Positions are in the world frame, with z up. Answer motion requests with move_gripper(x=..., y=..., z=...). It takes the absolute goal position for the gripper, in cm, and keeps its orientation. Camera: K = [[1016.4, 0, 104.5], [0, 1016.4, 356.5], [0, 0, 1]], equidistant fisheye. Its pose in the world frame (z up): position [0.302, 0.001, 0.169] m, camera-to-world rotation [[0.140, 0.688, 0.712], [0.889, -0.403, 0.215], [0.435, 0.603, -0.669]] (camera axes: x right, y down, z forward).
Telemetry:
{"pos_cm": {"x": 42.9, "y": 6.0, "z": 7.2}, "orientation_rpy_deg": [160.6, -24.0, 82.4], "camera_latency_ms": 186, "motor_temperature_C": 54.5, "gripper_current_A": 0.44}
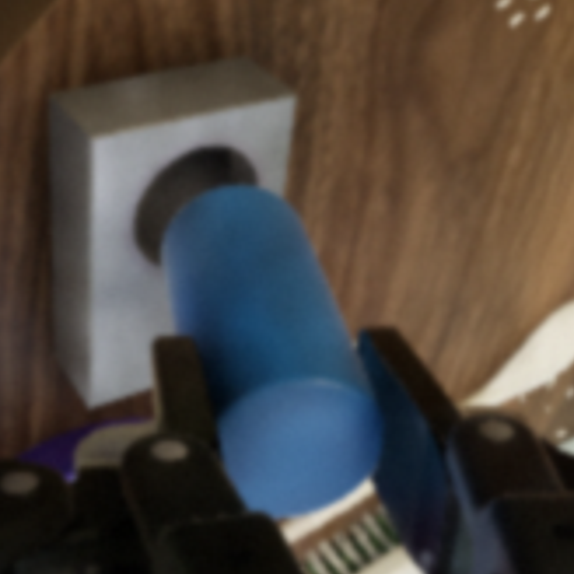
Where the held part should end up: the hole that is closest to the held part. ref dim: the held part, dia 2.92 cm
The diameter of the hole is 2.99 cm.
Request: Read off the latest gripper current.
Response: 0.44 A
